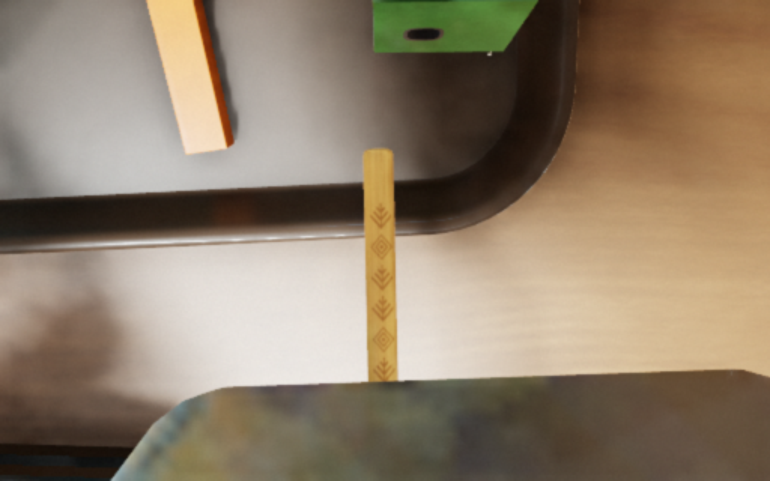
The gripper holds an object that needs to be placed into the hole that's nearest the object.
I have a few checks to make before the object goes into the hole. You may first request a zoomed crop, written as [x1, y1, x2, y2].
[200, 0, 580, 380]
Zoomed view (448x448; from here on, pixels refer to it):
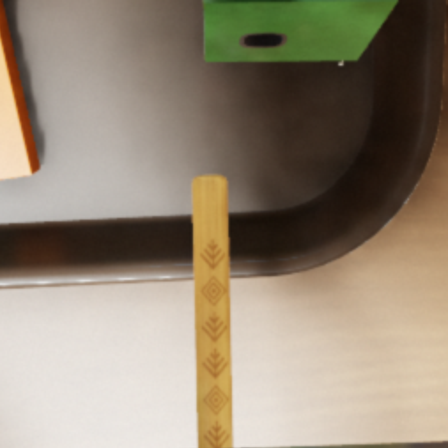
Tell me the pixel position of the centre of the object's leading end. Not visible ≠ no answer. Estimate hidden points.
(209, 176)
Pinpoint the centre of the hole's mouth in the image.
(263, 40)
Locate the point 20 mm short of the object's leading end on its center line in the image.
(211, 278)
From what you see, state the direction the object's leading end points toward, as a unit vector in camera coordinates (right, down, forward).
[-0.02, -1.00, 0.00]
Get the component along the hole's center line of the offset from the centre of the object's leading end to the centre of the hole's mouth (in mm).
27.4
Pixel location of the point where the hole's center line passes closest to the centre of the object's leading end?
(264, 178)
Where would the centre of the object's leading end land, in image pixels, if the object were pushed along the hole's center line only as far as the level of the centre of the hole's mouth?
(207, 35)
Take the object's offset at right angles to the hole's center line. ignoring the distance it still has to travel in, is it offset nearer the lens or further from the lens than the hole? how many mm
nearer the lens, 4.1 mm
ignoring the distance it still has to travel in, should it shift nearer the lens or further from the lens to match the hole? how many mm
further from the lens, 4.1 mm
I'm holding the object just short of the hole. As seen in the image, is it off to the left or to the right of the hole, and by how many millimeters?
To the left, 10.9 mm
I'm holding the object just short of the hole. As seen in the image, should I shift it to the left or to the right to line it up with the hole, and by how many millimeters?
To the right, 10.9 mm
